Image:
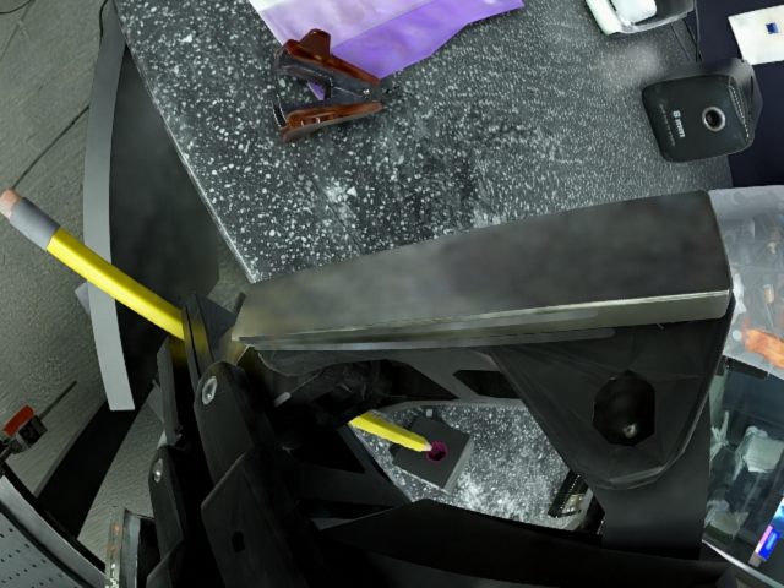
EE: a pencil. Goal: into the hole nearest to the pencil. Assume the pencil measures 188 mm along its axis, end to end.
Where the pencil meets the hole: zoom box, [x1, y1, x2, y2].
[370, 380, 500, 510]
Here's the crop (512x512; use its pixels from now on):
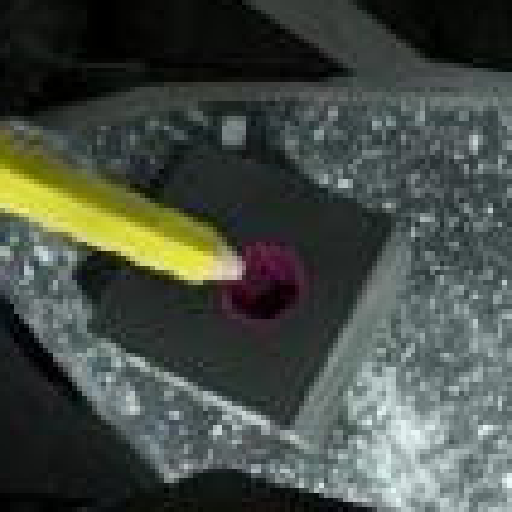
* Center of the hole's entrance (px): (262,285)
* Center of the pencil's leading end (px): (253,275)
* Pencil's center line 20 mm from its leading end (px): (156,236)
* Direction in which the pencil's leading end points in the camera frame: [0.62, 0.52, 0.59]
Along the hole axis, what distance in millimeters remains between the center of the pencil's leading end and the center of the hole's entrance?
Can't tell exactly from nearly end-on: probably 3 to 22 mm. A look from the side would settle it.
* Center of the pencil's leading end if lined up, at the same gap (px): (256,276)
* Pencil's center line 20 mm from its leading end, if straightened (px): (224,237)
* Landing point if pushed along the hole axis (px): (259,284)
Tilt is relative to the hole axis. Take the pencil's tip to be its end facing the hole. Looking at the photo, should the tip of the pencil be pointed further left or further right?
It should be pointed further left.
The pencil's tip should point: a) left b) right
a
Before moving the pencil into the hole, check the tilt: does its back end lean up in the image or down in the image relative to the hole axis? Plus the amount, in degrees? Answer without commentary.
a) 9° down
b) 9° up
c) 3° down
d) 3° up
d
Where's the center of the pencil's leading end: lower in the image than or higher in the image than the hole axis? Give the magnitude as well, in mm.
0 mm
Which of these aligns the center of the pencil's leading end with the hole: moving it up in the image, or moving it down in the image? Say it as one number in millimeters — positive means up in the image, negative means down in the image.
0
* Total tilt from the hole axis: 23°
